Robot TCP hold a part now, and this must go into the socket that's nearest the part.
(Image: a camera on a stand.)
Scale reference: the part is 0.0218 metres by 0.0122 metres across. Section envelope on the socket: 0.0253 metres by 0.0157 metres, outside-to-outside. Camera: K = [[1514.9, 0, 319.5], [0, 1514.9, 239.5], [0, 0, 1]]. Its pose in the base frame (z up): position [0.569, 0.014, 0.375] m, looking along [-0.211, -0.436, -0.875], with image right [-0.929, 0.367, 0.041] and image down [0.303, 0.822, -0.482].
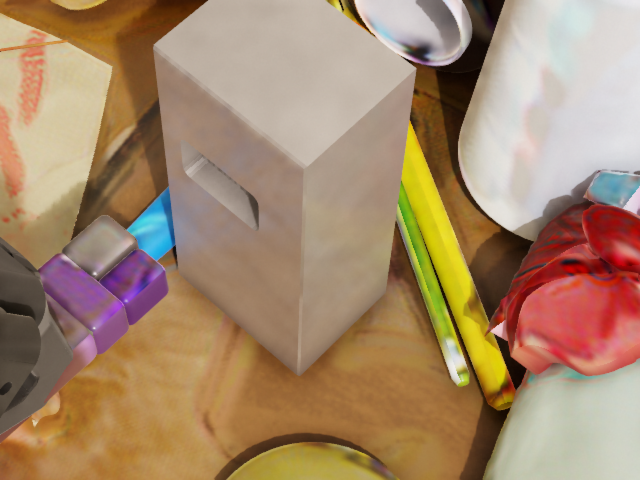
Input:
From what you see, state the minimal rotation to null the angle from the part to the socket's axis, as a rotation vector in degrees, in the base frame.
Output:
[0, 0, 0]
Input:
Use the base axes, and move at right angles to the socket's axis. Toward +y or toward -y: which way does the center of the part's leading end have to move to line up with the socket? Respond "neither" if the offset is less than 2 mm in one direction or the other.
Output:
neither
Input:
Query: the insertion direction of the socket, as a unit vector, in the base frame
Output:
[-0.90, -0.44, 0.00]
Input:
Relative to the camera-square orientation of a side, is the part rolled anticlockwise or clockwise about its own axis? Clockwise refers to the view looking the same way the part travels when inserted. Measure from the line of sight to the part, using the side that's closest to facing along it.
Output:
anticlockwise
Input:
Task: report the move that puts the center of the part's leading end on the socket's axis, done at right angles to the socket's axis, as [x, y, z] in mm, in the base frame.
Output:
[0.0, -0.1, -3.2]
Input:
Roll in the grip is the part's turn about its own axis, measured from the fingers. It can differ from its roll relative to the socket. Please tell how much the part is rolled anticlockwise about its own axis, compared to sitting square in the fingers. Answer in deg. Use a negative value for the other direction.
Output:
0
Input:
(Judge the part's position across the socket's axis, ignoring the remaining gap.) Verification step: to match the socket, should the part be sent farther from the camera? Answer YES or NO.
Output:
YES
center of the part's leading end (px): (139, 249)
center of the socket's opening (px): (219, 185)
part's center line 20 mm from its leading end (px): (74, 306)
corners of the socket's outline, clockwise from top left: (179, 136), (258, 200), (259, 234), (183, 172)
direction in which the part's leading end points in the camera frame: [0.67, -0.63, 0.39]
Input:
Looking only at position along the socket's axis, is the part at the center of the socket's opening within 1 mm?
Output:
no
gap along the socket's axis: 25.9 mm
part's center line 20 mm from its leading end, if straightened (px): (74, 306)
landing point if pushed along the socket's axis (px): (219, 178)
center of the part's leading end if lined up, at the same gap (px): (140, 255)
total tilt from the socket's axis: 0°
